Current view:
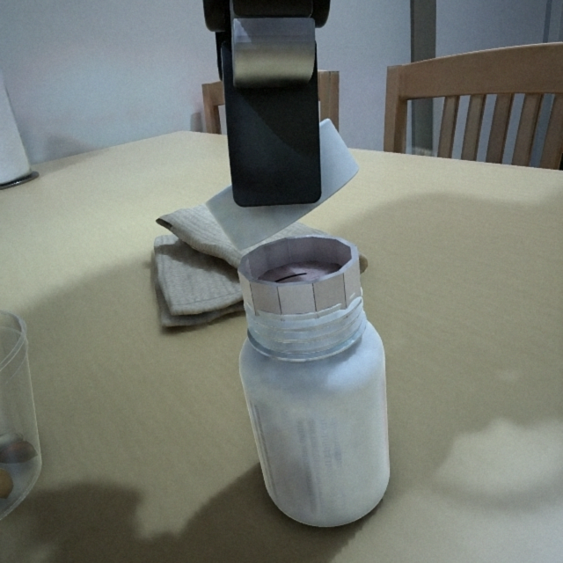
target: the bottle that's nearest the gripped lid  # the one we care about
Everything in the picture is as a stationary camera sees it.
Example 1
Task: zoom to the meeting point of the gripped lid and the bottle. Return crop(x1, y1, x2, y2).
crop(190, 130, 430, 370)
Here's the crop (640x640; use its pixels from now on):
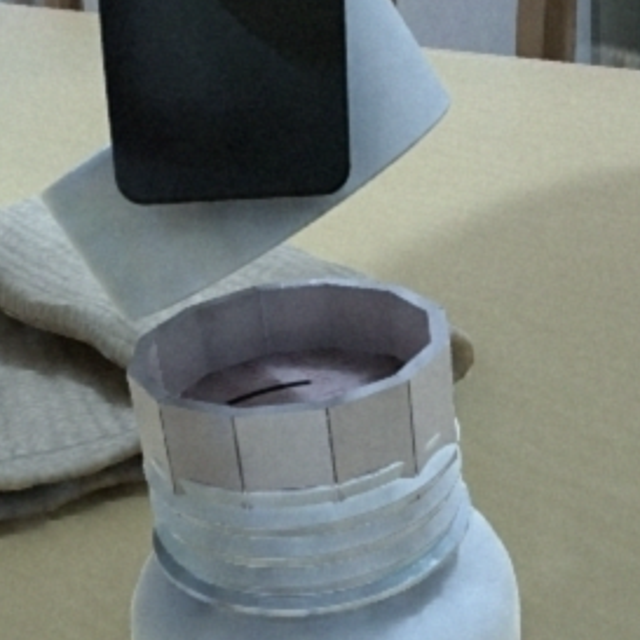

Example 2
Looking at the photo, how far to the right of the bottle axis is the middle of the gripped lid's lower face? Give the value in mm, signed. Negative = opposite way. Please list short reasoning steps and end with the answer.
Bottom at [282, 209], bottle at [286, 338]
Gap along the axis ≈ 15.0 mm
Pushed straight on, it lands at [298, 329]
Its miss has a component of 12.8 px to the right
Scale that way ≈ 8.44 px/mm
Offset = 12.8 / 8.44 = 1.5 mm
=> 1.5

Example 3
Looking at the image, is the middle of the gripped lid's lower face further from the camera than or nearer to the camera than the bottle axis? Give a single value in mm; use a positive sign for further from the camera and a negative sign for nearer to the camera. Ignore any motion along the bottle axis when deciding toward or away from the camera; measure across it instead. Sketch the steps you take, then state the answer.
Bottom at [282, 209], bottle at [286, 338]
Gap along the axis ≈ 15.0 mm
Pushed straight on, it lands at [298, 329]
Its miss has a component of 7.6 px further from the camera
Scale that way ≈ 3.38 px/mm
Offset = 7.6 / 3.38 = 2.2 mm
=> 2.2

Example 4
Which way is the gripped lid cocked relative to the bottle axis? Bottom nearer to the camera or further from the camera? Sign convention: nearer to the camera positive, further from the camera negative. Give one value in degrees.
10

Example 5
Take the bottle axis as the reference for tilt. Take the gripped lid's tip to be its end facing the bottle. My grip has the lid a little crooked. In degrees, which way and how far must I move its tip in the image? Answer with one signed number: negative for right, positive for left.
25°
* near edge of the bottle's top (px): [295, 413]
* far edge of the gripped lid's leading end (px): [289, 179]
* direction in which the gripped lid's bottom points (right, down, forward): [0.55, 0.80, 0.24]
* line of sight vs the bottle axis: 66°
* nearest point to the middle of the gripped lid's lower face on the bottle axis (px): [270, 217]
